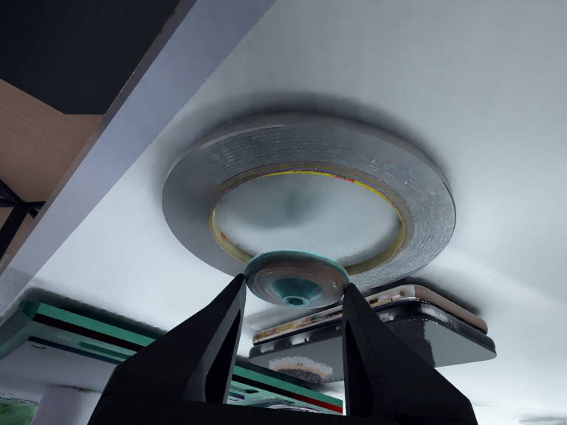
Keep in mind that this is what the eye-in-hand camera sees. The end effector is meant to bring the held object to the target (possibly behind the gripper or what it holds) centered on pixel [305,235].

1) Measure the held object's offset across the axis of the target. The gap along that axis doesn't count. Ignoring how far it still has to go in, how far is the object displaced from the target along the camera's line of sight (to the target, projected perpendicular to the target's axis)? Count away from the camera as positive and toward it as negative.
+8.5 mm
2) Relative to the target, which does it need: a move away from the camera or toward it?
toward
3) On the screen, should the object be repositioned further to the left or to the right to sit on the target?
It should be repositioned further to the right.
